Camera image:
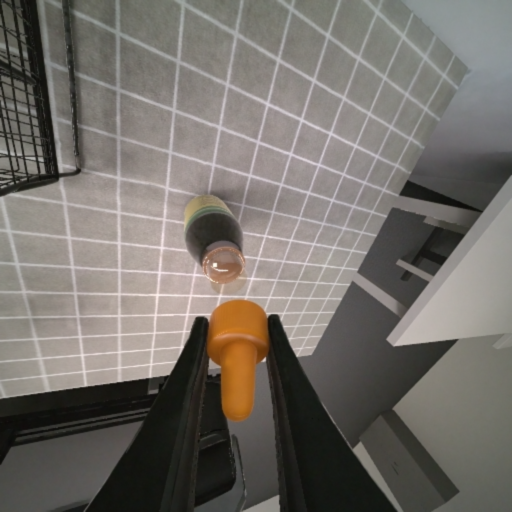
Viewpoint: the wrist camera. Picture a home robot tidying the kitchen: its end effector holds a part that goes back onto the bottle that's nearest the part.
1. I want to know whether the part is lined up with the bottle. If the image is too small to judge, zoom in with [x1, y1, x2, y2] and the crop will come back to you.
[100, 240, 350, 490]
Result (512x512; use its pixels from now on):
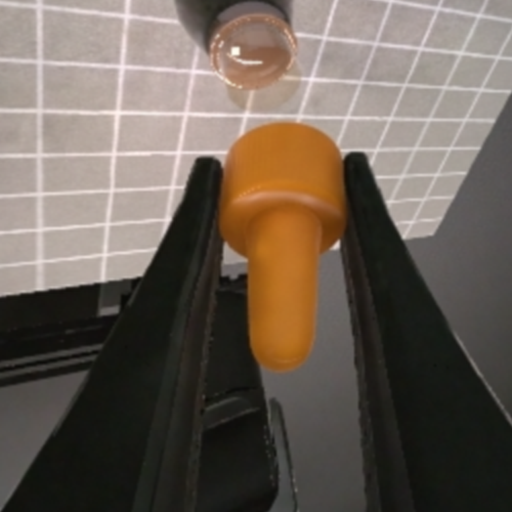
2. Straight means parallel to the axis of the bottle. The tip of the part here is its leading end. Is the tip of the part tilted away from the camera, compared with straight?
Yes
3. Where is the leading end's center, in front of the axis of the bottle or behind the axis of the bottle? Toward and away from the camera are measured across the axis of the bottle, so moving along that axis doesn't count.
behind
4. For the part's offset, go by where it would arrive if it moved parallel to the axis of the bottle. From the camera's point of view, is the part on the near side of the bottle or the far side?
The far side.
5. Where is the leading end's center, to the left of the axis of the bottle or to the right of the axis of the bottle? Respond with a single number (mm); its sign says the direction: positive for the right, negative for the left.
-2.3
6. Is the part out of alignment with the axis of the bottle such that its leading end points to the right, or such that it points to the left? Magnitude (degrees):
right, 14 deg
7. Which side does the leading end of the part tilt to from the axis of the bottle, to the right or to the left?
right
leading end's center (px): [284, 165]
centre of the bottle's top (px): [256, 57]
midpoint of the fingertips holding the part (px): [283, 172]
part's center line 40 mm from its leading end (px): [282, 336]
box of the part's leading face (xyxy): [224, 120, 342, 205]
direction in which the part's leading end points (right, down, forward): [-0.07, -0.47, 0.88]
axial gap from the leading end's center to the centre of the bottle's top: 43.8 mm
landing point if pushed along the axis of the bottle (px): [255, 76]
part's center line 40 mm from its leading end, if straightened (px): [335, 326]
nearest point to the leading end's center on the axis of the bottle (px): [286, 143]
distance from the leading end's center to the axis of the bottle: 7.8 mm
